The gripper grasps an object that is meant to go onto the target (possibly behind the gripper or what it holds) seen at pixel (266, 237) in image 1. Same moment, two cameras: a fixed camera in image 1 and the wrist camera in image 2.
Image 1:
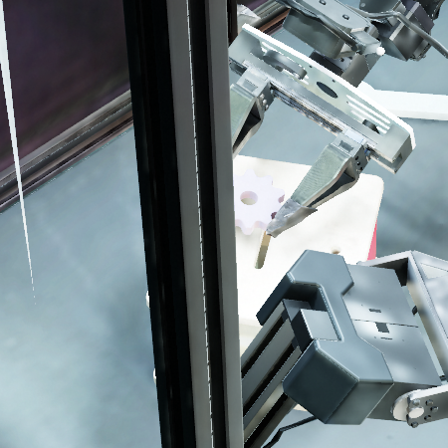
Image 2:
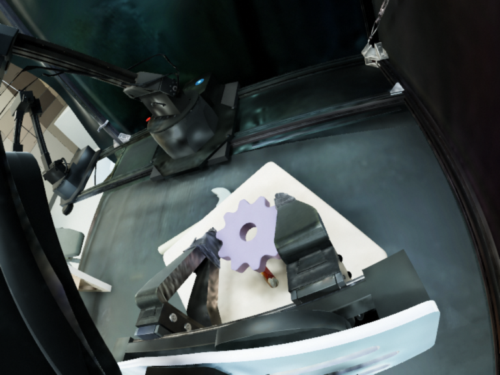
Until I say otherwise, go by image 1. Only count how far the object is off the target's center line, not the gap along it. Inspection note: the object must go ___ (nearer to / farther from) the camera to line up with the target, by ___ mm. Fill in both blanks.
Nearer to, 6.4 mm

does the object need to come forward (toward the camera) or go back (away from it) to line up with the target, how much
forward, 6.4 mm
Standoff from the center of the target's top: 31.3 mm
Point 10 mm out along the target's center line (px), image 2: (249, 256)
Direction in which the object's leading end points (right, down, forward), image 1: [-0.03, 0.58, 0.81]

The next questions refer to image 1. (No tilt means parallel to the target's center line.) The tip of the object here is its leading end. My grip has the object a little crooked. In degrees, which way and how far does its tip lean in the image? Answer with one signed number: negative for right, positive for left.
6.2°

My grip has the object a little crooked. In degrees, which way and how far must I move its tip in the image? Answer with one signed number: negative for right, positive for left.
-6.2°
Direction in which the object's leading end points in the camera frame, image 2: [0.48, 0.48, 0.73]
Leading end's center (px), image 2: (254, 236)
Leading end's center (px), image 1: (247, 205)
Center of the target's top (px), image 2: (254, 260)
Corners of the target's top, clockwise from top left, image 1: (190, 147), (385, 176), (347, 334), (143, 301)
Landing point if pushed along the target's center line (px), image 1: (248, 231)
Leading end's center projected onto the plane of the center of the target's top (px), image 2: (269, 251)
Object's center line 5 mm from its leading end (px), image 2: (250, 233)
